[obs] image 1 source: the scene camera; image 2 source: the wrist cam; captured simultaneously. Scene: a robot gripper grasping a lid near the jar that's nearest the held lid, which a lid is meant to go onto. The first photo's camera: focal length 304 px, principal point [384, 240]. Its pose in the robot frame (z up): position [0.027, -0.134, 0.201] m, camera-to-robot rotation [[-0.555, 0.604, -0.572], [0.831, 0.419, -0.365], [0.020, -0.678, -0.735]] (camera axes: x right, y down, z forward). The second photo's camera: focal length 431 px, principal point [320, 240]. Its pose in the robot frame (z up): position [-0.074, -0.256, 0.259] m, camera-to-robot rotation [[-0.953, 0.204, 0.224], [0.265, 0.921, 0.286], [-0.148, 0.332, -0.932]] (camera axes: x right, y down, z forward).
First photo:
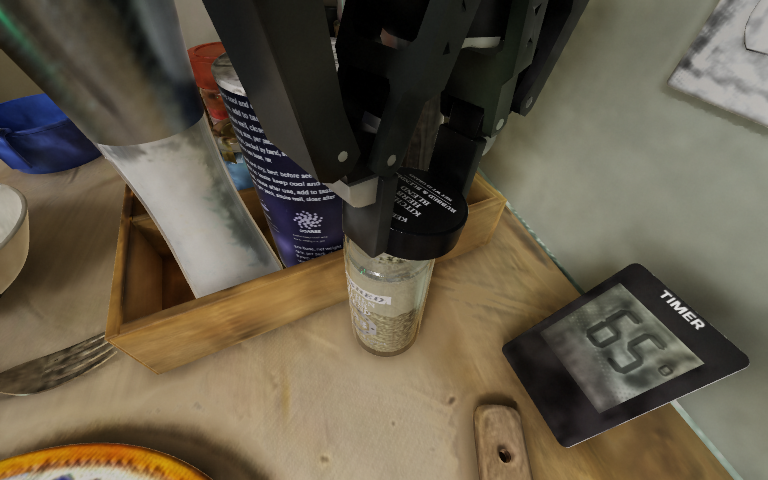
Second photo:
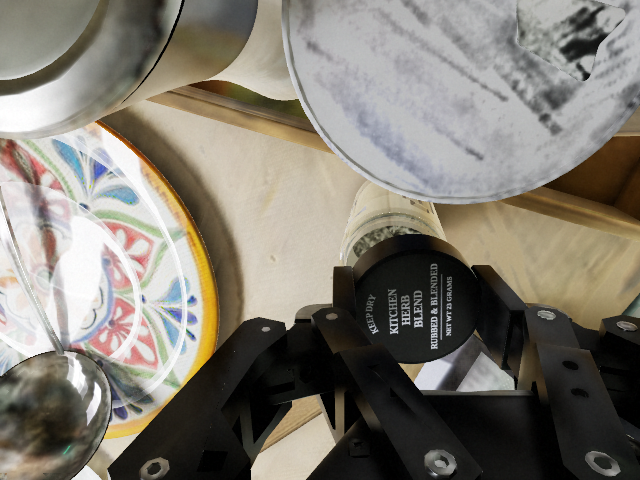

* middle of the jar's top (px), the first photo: [390, 229]
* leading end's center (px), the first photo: [407, 221]
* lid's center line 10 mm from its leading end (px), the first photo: [412, 204]
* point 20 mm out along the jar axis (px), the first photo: [392, 196]
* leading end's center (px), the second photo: [408, 291]
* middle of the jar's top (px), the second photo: [394, 273]
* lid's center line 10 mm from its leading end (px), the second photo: [413, 304]
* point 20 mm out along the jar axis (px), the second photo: [394, 295]
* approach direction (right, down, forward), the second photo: [0.15, -0.33, 0.93]
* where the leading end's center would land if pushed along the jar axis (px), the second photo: [408, 285]
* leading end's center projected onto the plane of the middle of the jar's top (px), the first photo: [406, 229]
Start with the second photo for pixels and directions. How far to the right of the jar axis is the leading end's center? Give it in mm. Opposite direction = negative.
5.3
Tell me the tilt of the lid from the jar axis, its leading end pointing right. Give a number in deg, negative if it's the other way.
-7
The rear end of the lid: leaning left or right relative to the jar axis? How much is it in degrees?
right, 7 deg
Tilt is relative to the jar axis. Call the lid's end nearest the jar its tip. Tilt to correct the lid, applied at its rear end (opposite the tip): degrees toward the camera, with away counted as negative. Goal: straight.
4°
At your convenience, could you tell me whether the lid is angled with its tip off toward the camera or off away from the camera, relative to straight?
Toward
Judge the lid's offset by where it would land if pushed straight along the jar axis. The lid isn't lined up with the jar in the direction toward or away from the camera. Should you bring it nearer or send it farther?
Nearer
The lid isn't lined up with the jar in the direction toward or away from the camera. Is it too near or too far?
Too far
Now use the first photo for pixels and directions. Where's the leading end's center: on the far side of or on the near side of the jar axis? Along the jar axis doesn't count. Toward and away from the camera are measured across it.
far side
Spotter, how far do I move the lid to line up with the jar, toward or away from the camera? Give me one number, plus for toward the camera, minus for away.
+0.8 mm
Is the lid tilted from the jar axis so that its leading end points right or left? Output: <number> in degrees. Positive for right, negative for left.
-7
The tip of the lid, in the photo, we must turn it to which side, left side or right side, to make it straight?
right
